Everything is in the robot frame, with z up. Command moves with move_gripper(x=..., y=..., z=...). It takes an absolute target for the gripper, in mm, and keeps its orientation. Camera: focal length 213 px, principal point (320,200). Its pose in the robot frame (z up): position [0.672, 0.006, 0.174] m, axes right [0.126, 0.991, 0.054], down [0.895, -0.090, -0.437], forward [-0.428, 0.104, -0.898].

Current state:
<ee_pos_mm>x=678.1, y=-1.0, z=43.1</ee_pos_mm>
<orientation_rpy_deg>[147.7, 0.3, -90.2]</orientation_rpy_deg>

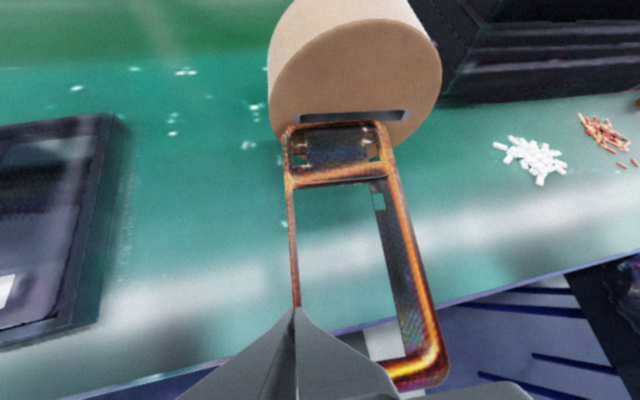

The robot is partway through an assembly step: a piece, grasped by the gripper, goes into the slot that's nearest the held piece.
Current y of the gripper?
-1.0 mm
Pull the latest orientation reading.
[147.7, 0.3, -90.2]
